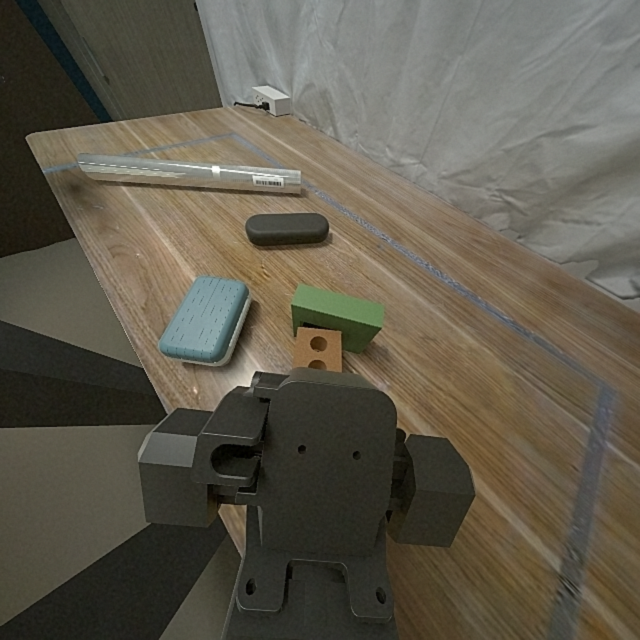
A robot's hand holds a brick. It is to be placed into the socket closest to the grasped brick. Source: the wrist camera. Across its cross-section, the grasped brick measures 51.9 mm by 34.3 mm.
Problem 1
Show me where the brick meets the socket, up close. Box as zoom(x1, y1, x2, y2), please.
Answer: zoom(260, 290, 360, 390)
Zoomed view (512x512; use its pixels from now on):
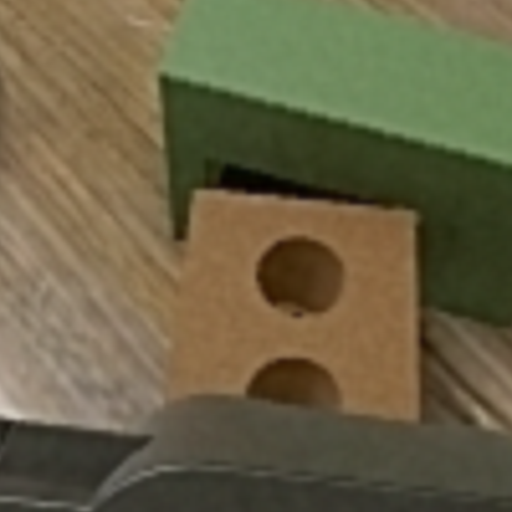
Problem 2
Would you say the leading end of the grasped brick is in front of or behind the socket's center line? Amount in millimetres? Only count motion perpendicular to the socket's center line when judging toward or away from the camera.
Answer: Unclear from this view: somewhere between 17 mm in front and 4 mm in front. A closer look or another angle would help.
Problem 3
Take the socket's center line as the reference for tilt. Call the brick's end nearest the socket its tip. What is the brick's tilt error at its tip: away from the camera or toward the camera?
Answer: The tip is off by 7° away from the camera.
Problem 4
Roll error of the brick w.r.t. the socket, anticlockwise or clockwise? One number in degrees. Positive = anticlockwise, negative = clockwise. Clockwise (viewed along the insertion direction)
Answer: 0
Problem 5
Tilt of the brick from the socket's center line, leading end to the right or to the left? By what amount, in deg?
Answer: 10° left
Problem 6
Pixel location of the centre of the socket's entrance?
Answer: (306, 217)
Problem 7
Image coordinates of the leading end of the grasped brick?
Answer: (298, 235)
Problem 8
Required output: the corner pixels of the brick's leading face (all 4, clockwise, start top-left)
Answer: (193, 187), (416, 209), (390, 278), (192, 259)
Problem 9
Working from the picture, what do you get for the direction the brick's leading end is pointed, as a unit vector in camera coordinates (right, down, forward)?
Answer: [0.05, -0.81, 0.58]
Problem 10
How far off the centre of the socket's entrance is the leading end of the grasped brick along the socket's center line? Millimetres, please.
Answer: 8 mm
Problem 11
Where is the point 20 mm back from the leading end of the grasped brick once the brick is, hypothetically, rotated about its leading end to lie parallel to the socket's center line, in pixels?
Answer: (277, 310)
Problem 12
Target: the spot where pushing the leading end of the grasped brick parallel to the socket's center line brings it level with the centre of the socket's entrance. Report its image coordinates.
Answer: (306, 206)
